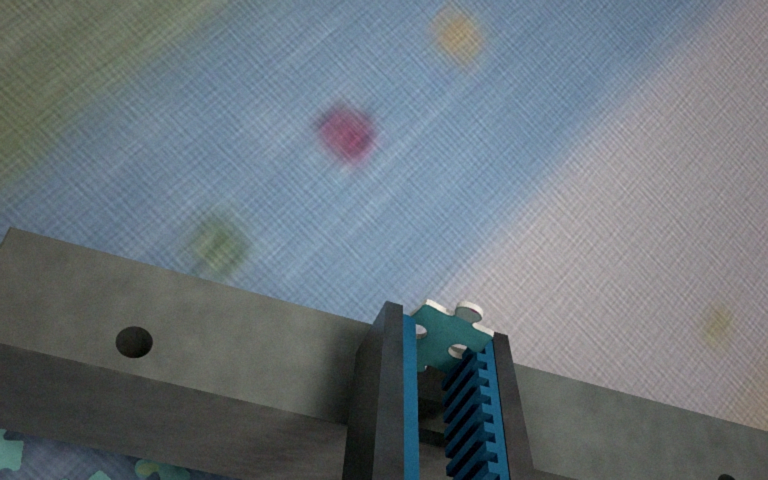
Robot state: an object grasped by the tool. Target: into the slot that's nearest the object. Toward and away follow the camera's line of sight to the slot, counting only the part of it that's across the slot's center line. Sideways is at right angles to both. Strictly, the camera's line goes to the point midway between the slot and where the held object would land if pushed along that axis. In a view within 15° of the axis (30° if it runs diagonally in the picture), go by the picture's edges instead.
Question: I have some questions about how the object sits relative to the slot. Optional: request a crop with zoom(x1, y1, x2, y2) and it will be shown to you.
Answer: zoom(240, 90, 630, 480)
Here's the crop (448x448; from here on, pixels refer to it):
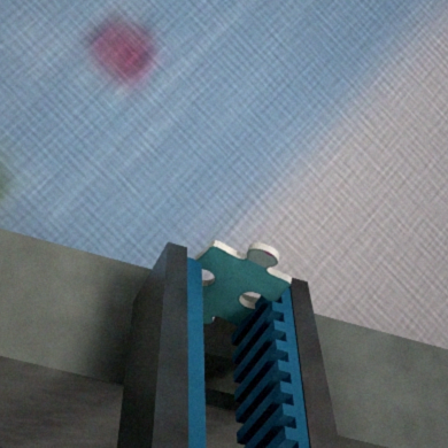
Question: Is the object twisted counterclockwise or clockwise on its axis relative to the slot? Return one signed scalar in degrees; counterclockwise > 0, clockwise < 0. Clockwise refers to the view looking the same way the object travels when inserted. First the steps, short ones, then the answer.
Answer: Across its leading end, its midline runs from [183, 311] to [208, 323]
Matched to the slot, that would run from [183, 314] to [209, 321]
So it's rolled about 12° clockwise
So: -12
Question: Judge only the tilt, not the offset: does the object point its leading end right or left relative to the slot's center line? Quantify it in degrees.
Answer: left, 3°
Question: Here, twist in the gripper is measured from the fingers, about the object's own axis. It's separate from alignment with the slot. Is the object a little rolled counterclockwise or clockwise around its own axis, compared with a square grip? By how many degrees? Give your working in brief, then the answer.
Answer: Across its leading end, its midline runs from [183, 311] to [208, 323]
Square in the fingers, that would run from [183, 314] to [209, 321]
So it's rolled about 12° clockwise
So: clockwise, 12°
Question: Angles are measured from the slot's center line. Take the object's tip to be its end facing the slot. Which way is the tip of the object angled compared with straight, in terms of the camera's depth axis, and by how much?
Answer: Away from the camera, 2°
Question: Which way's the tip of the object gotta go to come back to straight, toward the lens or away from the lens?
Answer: Toward
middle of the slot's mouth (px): [254, 381]
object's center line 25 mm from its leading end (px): [255, 259]
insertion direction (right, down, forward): [-0.35, 0.57, 0.74]
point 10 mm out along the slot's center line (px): [278, 360]
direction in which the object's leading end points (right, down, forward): [-0.36, 0.51, 0.78]
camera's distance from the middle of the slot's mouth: 16.7 cm
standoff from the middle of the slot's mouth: 3.6 mm
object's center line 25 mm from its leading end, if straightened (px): [253, 250]
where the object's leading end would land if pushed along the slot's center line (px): [189, 326]
